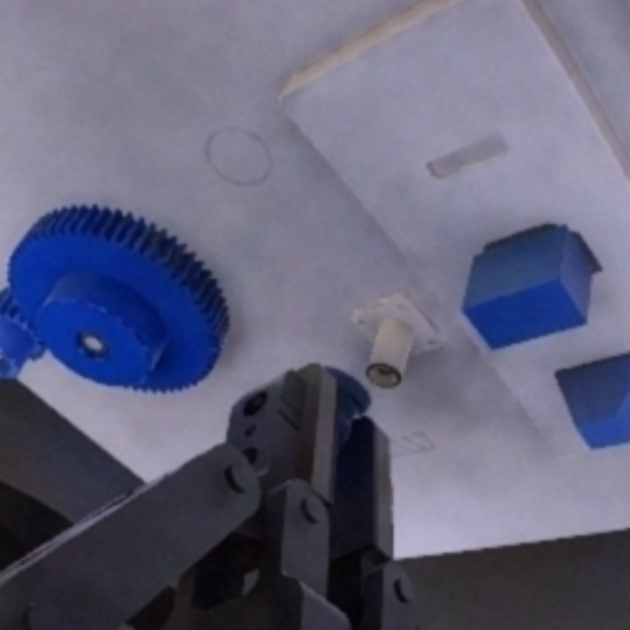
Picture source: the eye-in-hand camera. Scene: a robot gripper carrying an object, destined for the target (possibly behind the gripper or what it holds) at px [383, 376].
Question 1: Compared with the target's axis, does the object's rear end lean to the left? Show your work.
Leading end at [345, 384]
10 mm back along its center line: [322, 419]
If it were straight, that would be at [333, 418]
The difference has a component of 10.7 px to the left
At about 4.5 px/mm, that's 10.7 / 4.5 = 2.4 mm
Its rear end leans asin(2.4 / 10) = 14° that way, so its leading end points to the right
Final answer: yes

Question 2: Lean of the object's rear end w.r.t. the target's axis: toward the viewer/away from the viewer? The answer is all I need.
away

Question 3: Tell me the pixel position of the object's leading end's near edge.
[346, 371]

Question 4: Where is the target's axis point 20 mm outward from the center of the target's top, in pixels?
[362, 445]

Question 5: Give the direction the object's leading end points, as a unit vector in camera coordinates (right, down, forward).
[0.52, -0.81, 0.27]

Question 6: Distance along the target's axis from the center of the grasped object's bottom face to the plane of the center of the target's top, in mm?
5.2 mm

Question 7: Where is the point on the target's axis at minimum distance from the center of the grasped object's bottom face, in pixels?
[378, 393]

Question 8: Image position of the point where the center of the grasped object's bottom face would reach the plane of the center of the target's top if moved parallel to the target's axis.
[351, 368]
